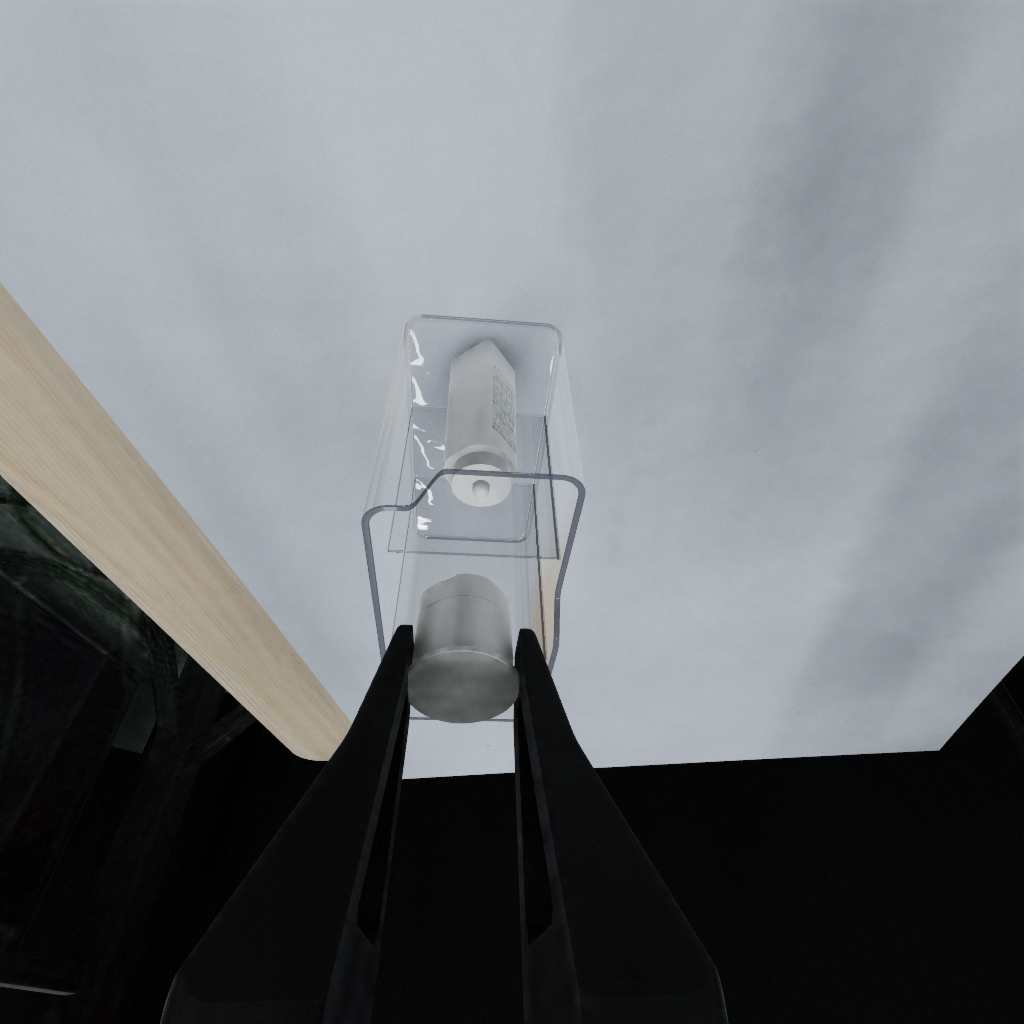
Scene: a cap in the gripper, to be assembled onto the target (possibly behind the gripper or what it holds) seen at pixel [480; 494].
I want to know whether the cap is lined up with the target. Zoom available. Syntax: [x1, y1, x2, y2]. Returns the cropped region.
[310, 440, 620, 750]
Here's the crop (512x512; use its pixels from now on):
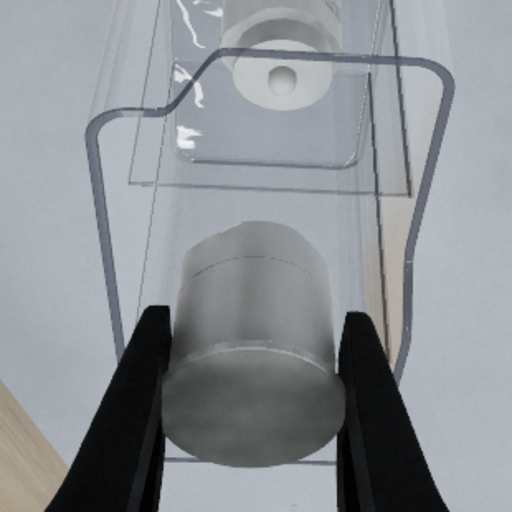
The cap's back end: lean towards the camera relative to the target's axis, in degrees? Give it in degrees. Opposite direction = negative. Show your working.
Leading end at (256, 276)
20 mm back along its center line: (252, 376)
If it were straight, that would be at (250, 390)
The difference has a component of 11.9 px nearer to the camera
At about 3.33 px/mm, that's 11.9 / 3.33 = 3.6 mm
Its back end leans asin(3.6 / 20) = 10° that way, so its leading end points further from the camera
Answer: 10
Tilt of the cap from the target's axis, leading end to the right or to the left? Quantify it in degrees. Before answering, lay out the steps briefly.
Leading end at (256, 276)
20 mm back along its center line: (252, 376)
If it were straight, that would be at (250, 390)
The difference has a component of 1.5 px to the right
At about 6.89 px/mm, that's 1.5 / 6.89 = 0.2 mm
Its back end leans asin(0.2 / 20) = 1° that way, so its leading end points to the left
Answer: 1° left
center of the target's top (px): (281, 90)
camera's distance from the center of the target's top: 18.7 cm
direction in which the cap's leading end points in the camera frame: [-0.04, -0.60, 0.80]
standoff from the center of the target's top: 42.3 mm
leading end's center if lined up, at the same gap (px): (276, 277)
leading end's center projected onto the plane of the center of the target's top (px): (264, 89)
